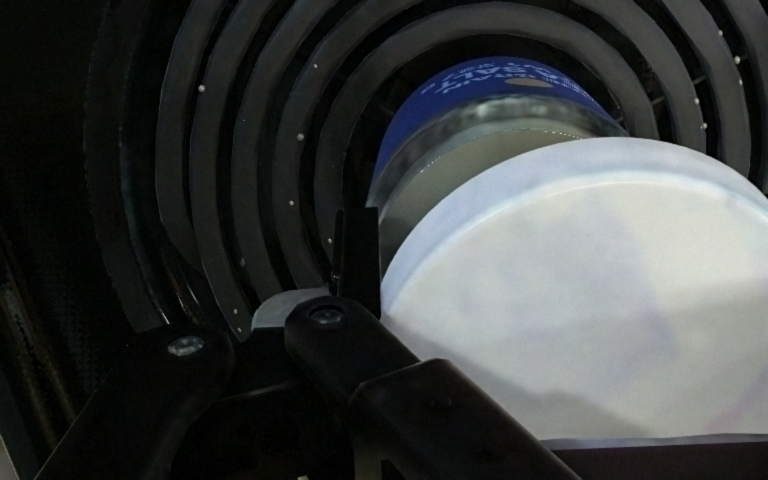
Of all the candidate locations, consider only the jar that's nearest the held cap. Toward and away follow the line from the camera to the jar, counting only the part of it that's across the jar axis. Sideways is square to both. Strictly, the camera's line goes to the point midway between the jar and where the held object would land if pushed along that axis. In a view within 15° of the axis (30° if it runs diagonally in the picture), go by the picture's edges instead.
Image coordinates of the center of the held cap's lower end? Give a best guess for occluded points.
(581, 328)
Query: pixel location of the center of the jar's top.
(523, 282)
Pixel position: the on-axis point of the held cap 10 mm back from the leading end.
(596, 368)
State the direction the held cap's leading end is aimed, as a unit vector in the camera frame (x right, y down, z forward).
[-0.03, -0.51, 0.86]
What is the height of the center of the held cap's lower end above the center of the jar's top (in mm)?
29.1 mm
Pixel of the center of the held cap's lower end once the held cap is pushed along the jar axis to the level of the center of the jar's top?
(556, 268)
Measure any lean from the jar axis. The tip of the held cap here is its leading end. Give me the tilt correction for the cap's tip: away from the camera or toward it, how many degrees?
Away from the camera, 14°
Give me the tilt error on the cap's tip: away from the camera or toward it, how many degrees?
Toward the camera, 14°
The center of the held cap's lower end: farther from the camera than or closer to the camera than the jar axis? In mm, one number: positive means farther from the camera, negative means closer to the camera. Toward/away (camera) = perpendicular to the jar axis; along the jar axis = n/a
-0.3
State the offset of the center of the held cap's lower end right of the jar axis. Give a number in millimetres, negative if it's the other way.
6.7
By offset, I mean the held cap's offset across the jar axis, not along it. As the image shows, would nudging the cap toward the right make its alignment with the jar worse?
Yes
